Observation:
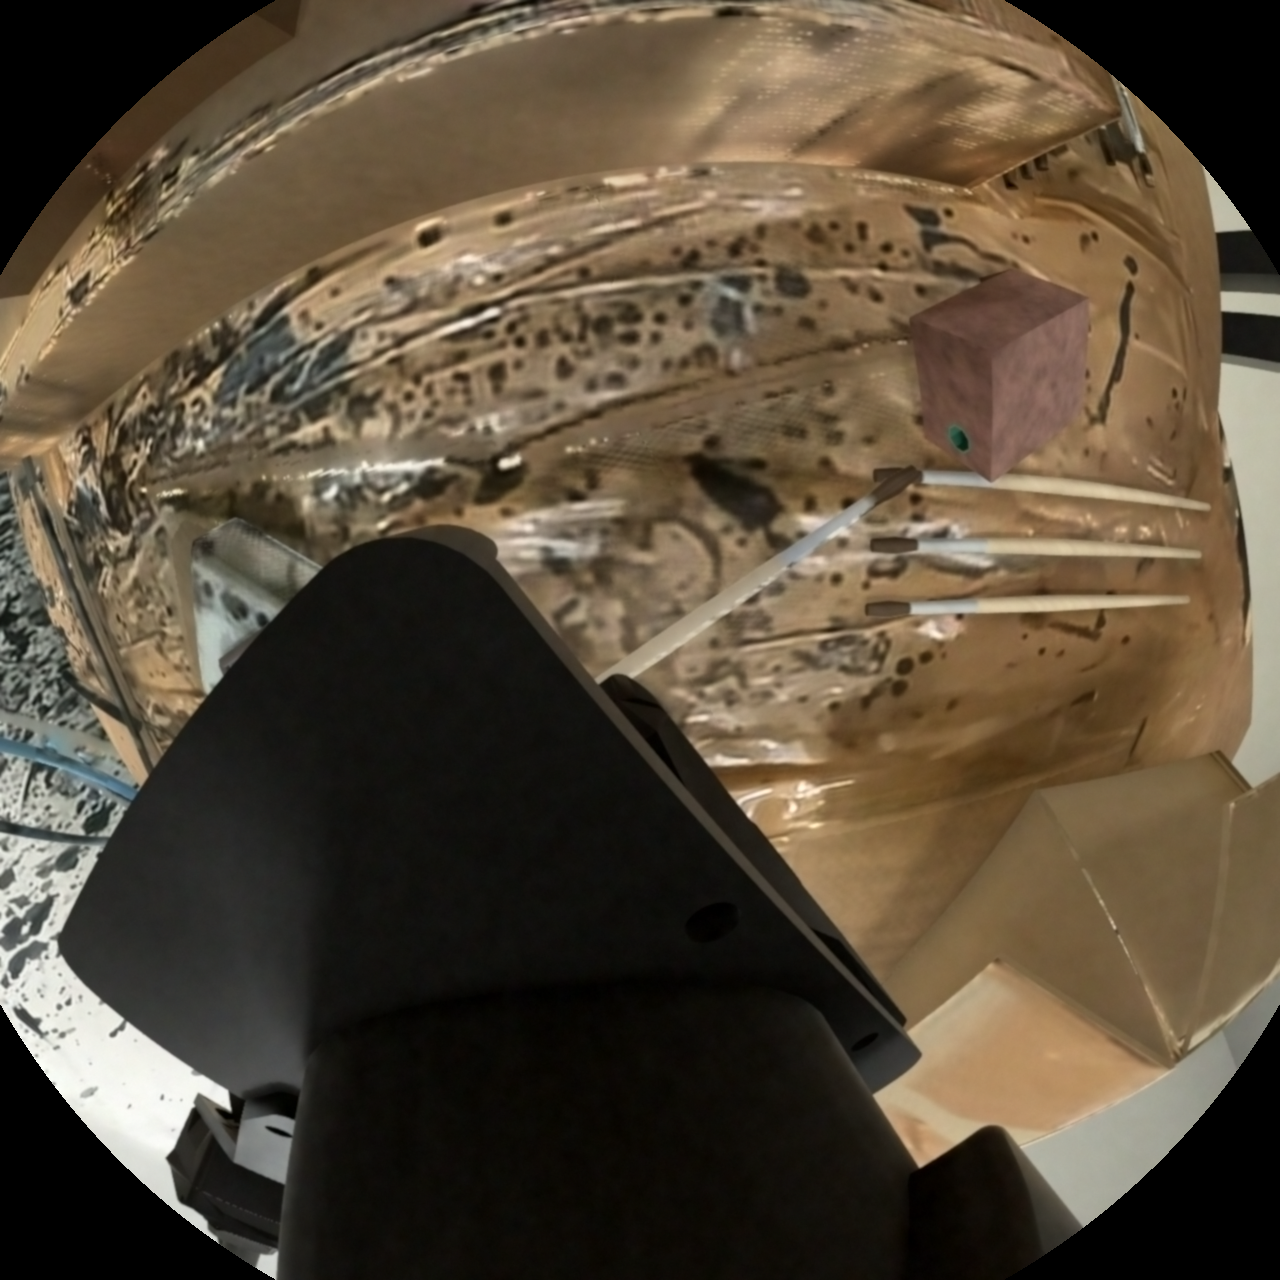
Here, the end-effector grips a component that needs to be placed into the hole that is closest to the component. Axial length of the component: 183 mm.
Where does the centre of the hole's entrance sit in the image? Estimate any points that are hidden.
(959, 439)
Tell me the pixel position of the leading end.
(913, 471)
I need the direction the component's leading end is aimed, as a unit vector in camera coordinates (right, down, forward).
[0.82, -0.56, -0.12]
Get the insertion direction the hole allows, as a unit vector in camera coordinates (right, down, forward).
[0.83, -0.55, -0.13]
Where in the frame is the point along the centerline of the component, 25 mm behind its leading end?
(844, 519)
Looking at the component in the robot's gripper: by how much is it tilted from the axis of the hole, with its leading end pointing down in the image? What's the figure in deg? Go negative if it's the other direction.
-1
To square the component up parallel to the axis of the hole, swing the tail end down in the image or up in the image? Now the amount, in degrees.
Up, 1°
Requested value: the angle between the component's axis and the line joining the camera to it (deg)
61°
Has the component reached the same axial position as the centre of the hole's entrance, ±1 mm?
No
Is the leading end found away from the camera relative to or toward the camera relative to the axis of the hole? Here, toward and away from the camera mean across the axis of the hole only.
Away
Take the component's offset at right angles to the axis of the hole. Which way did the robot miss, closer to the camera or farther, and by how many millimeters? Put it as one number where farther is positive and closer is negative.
+8.9 mm
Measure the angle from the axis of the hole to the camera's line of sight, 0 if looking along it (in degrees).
55°
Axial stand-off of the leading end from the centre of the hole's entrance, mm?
12.7 mm
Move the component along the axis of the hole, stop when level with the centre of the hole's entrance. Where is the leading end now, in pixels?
(945, 450)
